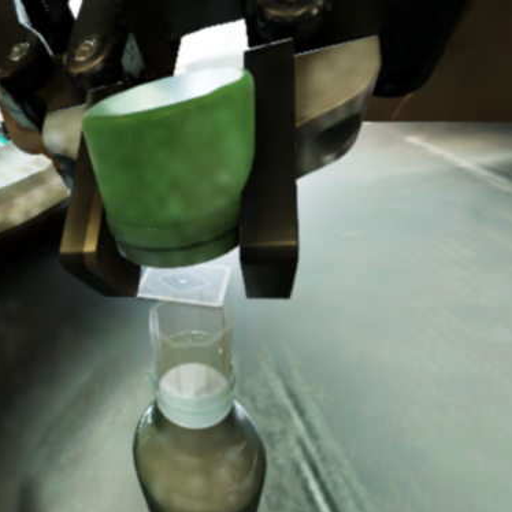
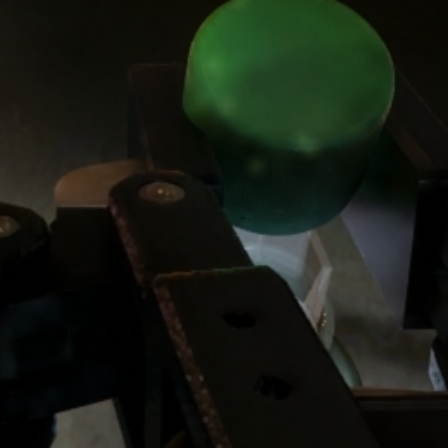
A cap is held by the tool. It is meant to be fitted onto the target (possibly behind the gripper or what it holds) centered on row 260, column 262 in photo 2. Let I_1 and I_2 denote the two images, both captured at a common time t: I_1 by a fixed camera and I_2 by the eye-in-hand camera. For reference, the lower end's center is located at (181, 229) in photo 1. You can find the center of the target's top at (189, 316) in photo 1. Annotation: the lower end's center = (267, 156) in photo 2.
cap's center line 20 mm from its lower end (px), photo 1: (164, 112)
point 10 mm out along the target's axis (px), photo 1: (187, 284)
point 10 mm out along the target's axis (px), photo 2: (266, 231)
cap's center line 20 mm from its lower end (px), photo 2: (289, 74)
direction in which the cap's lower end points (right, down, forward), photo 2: [0.07, 0.59, 0.81]
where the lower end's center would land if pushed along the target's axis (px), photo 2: (257, 239)
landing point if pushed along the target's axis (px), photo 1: (188, 327)
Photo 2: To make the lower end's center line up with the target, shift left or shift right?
right
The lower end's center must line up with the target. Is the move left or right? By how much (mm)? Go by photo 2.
right, 1.2 mm
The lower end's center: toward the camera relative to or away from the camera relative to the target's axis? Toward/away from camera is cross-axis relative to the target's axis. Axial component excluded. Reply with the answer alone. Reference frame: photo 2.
away
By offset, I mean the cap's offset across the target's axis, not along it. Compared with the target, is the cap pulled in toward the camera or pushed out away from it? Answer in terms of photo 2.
Pushed out
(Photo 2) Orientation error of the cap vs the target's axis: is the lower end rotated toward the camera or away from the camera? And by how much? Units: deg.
toward, 1°
